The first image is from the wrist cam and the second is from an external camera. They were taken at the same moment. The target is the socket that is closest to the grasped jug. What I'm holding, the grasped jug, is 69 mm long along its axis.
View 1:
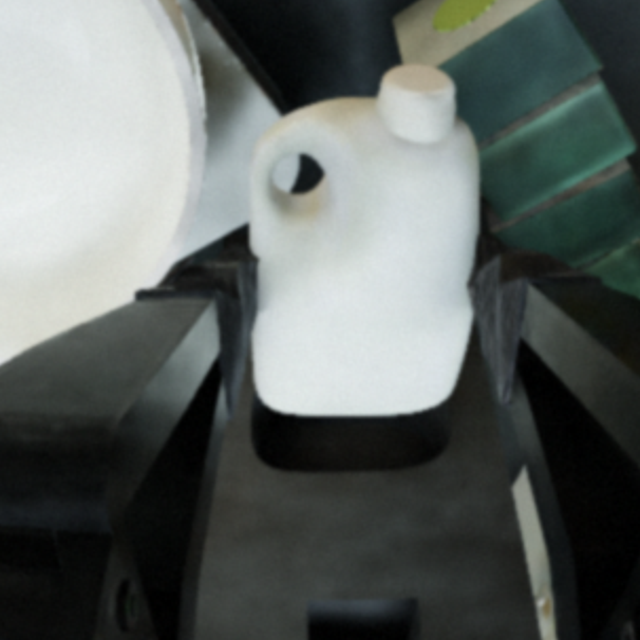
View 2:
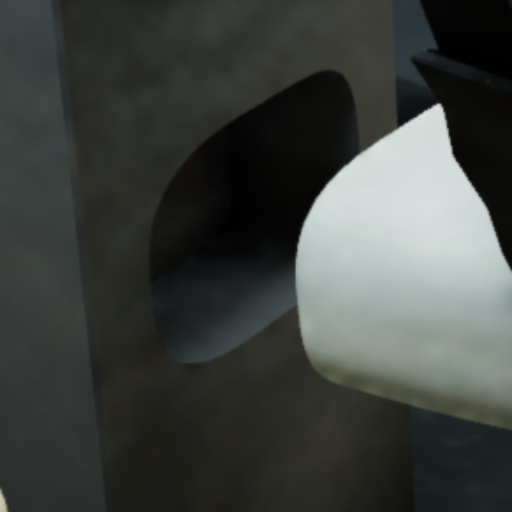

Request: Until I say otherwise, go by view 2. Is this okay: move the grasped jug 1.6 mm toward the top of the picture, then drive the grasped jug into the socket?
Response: No. That move goes the wrong way. Move the grasped jug 1.6 mm toward the bottom of the picture. Then push it straight in.
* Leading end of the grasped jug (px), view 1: [354, 367]
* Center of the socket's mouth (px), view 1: [351, 418]
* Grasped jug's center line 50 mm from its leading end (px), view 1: [371, 171]
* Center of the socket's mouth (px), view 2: [261, 218]
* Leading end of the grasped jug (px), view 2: [393, 237]
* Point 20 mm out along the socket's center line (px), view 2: [402, 253]
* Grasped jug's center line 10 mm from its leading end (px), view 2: [468, 253]
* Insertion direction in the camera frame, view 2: [-0.71, -0.16, 0.69]
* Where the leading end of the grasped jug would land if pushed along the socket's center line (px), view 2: [261, 205]
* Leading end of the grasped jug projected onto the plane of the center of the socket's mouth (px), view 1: [350, 424]
